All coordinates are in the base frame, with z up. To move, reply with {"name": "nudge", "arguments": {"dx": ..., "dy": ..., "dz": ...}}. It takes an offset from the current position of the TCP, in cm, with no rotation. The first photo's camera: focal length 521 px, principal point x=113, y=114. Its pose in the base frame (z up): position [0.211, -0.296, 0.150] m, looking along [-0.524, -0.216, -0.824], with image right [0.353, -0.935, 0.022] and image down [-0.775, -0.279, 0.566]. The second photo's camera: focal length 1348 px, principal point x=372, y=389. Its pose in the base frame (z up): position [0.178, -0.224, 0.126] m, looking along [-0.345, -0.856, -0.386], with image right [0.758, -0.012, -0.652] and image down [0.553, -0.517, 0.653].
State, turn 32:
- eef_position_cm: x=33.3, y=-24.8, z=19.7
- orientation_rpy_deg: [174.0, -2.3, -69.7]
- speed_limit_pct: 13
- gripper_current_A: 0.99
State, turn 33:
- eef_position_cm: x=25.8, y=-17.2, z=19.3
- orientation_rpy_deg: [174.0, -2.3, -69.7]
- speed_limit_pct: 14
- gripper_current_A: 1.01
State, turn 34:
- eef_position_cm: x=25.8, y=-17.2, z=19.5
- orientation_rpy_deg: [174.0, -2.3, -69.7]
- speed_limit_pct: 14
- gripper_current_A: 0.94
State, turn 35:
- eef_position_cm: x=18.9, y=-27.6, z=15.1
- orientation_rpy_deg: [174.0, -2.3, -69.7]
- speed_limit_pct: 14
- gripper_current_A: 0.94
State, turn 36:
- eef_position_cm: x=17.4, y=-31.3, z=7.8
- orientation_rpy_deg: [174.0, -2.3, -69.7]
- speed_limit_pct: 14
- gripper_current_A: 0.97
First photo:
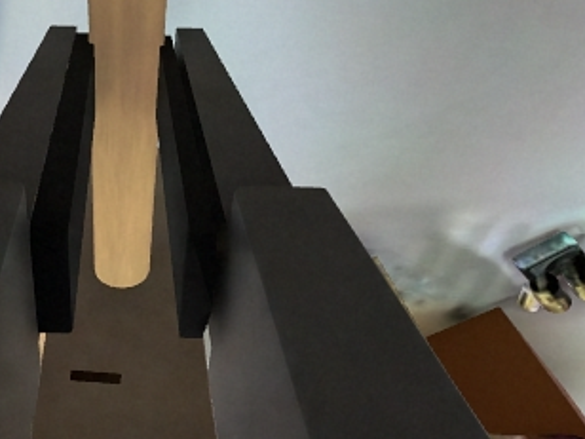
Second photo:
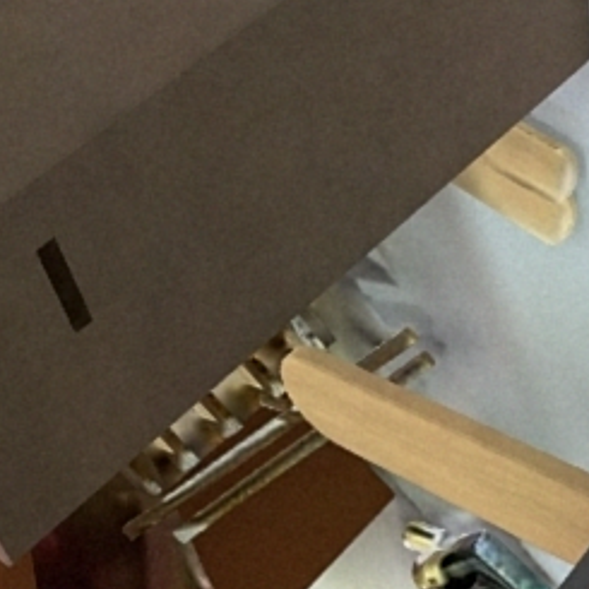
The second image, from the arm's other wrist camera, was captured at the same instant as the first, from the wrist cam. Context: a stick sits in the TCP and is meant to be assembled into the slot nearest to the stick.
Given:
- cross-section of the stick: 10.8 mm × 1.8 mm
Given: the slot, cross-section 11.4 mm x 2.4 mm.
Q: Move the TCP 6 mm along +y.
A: {"name": "nudge", "arguments": {"dx": 0.0, "dy": 0.6, "dz": 0.0}}

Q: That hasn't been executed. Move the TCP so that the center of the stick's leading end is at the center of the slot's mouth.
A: {"name": "nudge", "arguments": {"dx": -2.6, "dy": -0.4, "dz": 0.5}}
